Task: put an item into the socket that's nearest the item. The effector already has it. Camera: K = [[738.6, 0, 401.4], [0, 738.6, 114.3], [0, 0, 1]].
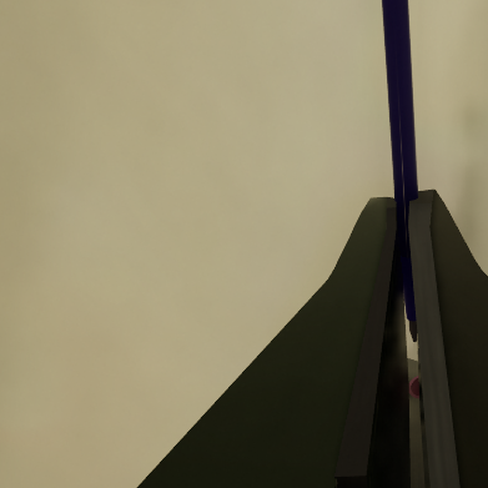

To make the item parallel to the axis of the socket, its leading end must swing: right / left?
right
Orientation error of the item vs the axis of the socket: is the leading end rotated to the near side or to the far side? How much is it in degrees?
1 degree to the near side
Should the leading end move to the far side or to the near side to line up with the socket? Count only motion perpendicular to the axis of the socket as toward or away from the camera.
near side
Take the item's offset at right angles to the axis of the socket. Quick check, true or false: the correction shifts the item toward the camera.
True
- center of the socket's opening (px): (424, 385)
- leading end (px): (414, 341)
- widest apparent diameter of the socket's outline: 27 px
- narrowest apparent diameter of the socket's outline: 20 px
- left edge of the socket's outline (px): (411, 389)
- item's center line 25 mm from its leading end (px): (408, 224)
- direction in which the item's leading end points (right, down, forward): [0.05, 0.92, 0.38]
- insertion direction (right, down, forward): [0.19, 0.89, 0.41]
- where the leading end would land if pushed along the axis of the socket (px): (423, 374)
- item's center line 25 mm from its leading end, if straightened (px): (387, 229)
